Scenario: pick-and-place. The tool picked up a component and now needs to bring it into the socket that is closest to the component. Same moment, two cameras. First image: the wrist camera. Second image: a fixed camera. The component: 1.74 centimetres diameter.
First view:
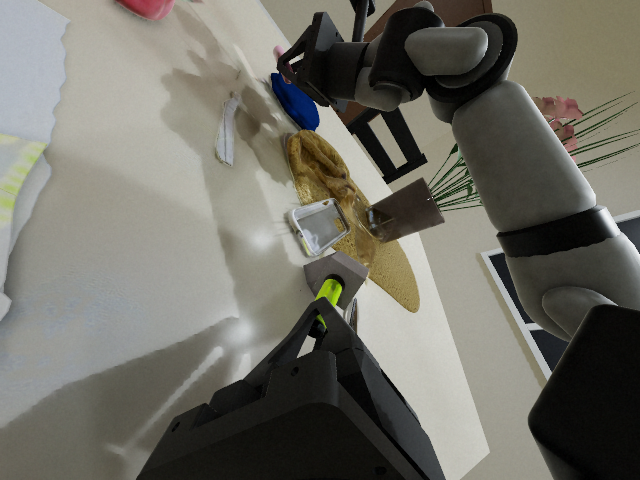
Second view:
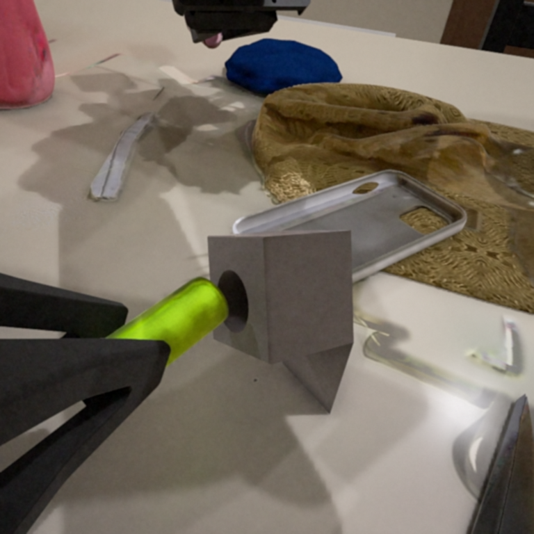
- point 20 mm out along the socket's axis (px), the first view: (327, 292)
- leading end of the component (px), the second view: (212, 297)
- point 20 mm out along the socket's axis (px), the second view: (176, 310)
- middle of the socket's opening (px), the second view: (231, 301)
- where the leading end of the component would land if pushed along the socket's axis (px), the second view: (231, 294)
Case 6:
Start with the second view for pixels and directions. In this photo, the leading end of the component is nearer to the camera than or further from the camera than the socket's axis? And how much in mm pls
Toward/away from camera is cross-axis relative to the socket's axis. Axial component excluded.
nearer, 1 mm
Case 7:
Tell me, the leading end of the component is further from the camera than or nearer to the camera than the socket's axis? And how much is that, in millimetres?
nearer, 1 mm
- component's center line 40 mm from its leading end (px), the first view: (316, 322)
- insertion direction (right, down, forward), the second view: [0.83, -0.10, 0.55]
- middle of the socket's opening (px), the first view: (333, 284)
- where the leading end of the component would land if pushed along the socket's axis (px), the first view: (335, 282)
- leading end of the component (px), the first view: (333, 285)
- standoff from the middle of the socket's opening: 7 mm
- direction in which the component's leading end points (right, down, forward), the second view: [0.66, -0.50, 0.56]
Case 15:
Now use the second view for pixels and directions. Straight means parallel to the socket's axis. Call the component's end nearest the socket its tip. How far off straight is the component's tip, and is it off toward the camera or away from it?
3.3°, away from the camera
